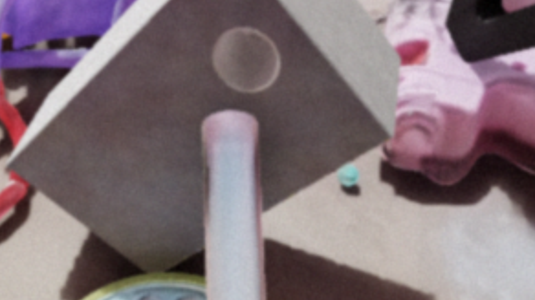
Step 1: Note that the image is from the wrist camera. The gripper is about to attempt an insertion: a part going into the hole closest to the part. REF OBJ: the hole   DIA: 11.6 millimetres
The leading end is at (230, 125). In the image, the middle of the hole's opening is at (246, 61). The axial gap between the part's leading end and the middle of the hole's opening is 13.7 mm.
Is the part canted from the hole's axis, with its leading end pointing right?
no
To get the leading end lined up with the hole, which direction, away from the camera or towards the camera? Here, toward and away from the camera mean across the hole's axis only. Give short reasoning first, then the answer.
Leading end at (230, 125), hole at (246, 61)
Gap along the axis ≈ 13.7 mm
Pushed straight in, it lands at (244, 81)
Its miss has a component of 19.8 px away from the camera
Scale that way ≈ 4.77 px/mm
Offset = 19.8 / 4.77 = 4.2 mm
Answer: towards
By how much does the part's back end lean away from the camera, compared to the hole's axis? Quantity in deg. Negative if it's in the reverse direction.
22
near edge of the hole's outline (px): (255, 32)
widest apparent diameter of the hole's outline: 64 px
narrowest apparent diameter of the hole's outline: 56 px
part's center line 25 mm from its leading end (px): (234, 258)
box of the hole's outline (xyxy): [215, 30, 276, 89]
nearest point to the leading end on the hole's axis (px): (231, 104)
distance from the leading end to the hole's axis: 4.3 mm
